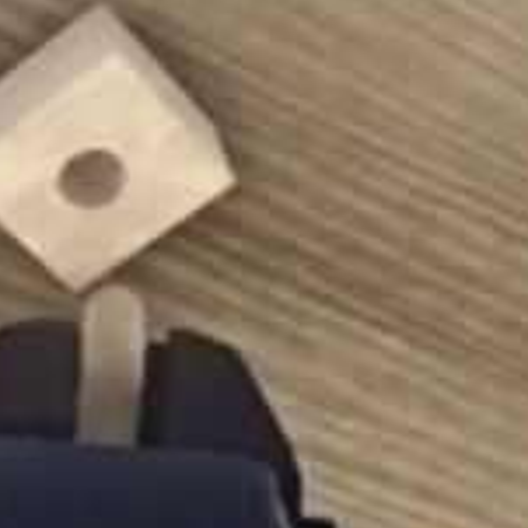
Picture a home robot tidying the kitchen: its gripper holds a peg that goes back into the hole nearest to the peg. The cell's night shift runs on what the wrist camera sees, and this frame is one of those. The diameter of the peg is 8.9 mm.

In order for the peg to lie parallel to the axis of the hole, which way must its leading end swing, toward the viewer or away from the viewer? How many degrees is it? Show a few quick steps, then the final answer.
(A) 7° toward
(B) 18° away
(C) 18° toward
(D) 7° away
If it were straight, the peg would be seen about 37° from end-on
It's seen about 30° from end-on
Its back end leans 37 - 30 = 7° toward the viewer, so its leading end points away from the viewer
Answer: A
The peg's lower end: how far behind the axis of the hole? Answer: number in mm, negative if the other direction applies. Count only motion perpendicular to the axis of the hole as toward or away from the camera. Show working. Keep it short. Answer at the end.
Leading end at (114, 310), hole at (92, 181)
Gap along the axis ≈ 4.3 mm
Pushed straight in, it lands at (110, 293)
Its miss has a component of 113.7 px away from the viewer
Scale that way ≈ 5.54 px/mm
Offset = 113.7 / 5.54 = 20.5 mm
Answer: 20.5
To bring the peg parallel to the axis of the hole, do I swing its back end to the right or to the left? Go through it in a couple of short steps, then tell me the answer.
Leading end at (114, 310)
30 mm back along its center line: (107, 422)
If it were straight, that would be at (144, 439)
The difference has a component of 32.1 px to the left
At about 7.42 px/mm, that's 32.1 / 7.42 = 4.3 mm
Its back end leans asin(4.3 / 30) = 8° that way, so its leading end points to the right
Answer: Right
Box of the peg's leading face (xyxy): [85, 284, 143, 335]
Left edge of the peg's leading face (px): (85, 315)
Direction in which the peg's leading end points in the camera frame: [0.09, -0.52, 0.85]
